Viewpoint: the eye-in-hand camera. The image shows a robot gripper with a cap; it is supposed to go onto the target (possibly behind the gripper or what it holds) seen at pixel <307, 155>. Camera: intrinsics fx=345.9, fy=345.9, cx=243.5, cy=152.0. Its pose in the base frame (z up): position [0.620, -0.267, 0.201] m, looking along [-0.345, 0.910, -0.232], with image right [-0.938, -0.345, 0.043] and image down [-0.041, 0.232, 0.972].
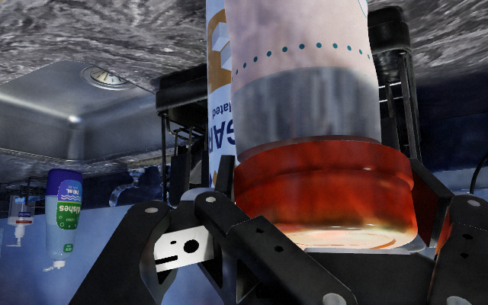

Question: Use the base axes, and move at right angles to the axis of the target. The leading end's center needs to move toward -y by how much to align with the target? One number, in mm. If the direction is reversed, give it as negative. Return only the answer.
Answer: 1.7

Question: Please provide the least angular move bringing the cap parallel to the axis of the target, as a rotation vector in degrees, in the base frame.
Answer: [-9, -6, 0]
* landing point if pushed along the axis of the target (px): (315, 157)
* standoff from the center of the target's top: 8.4 mm

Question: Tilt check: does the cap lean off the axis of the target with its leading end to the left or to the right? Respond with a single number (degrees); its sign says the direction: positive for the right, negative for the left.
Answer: 0

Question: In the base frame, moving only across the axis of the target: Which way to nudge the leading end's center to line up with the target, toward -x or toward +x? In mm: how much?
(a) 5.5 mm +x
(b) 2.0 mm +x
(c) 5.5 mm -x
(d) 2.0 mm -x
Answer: a

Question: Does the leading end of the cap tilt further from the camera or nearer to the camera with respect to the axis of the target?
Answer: further

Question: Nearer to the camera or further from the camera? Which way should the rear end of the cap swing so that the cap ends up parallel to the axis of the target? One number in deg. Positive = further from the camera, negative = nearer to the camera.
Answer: 11
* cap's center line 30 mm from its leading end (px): (323, 243)

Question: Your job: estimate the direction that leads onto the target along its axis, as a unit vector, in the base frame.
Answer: [0.00, 0.00, -1.00]

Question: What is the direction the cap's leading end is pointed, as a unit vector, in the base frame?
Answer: [-0.10, 0.16, -0.98]

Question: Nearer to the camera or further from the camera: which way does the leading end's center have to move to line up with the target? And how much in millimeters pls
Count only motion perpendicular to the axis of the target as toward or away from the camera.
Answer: nearer, 4.4 mm
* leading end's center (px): (317, 175)
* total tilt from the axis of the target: 11 degrees
